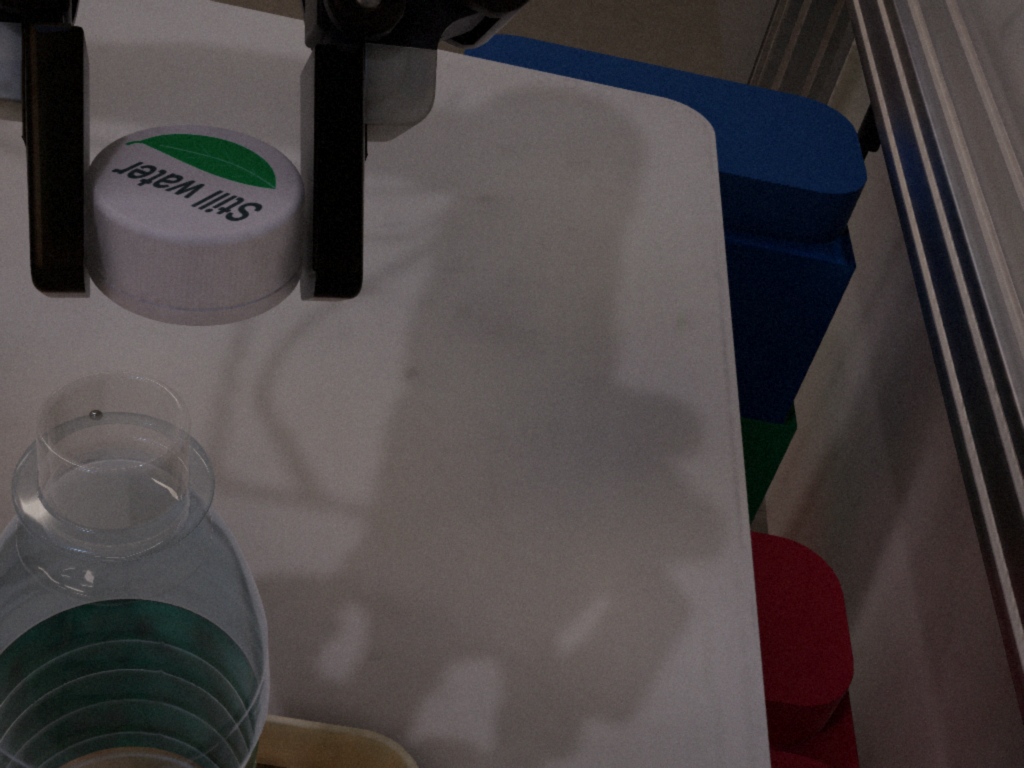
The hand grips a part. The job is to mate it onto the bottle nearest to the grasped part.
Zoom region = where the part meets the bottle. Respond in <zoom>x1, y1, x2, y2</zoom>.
<zoom>0, 150, 490, 640</zoom>
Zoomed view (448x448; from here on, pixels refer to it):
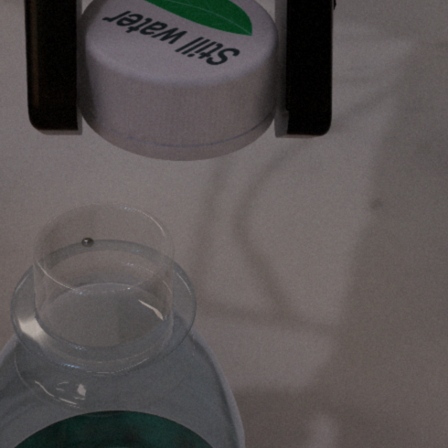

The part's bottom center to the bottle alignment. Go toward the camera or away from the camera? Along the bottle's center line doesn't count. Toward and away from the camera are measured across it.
Toward

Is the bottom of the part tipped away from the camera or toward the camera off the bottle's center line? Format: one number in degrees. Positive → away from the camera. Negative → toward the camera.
-1.6
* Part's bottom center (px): [179, 101]
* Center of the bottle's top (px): [104, 246]
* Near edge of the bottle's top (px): [102, 296]
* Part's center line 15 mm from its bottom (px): [180, 26]
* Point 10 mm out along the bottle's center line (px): [103, 207]
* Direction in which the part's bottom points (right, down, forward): [-0.17, 0.74, 0.65]
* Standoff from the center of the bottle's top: 34.1 mm
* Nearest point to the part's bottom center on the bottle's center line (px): [101, 102]
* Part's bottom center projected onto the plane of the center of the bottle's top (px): [173, 242]
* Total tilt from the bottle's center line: 1.8°
